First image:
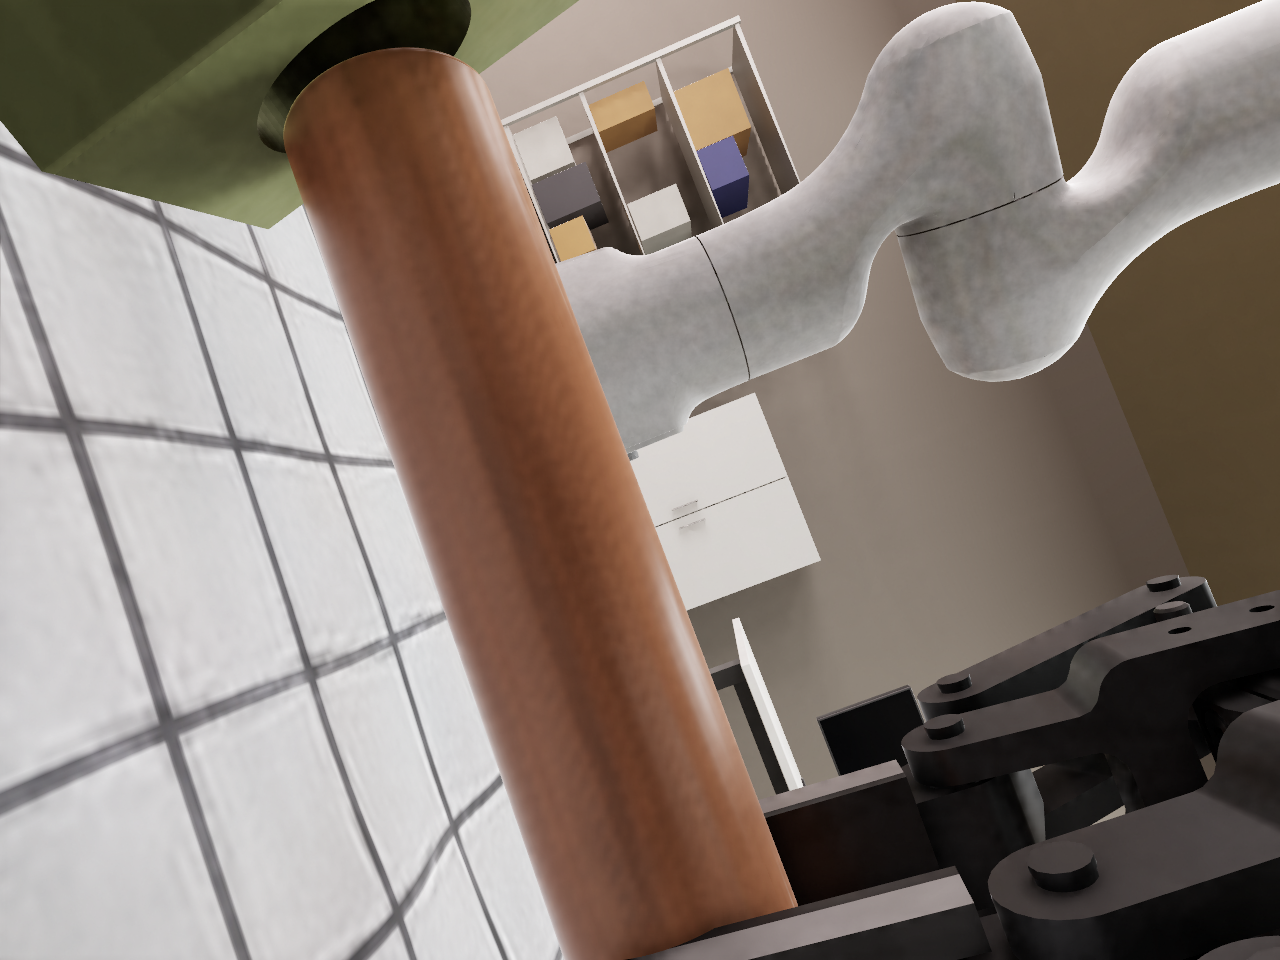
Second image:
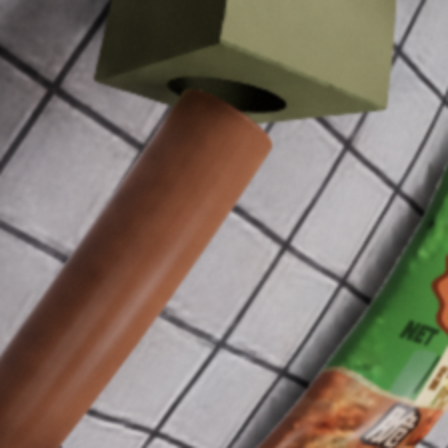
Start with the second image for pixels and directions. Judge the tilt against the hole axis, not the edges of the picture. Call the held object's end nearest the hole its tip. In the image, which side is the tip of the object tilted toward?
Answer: Right
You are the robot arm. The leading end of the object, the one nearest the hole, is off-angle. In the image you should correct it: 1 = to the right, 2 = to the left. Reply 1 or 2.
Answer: 2
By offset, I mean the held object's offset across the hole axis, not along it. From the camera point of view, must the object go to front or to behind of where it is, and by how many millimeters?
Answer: To front, 2.6 mm
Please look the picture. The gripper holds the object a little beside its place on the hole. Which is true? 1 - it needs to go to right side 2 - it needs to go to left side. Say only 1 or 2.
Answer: 2
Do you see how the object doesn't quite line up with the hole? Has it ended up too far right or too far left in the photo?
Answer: It's ended up too far right.
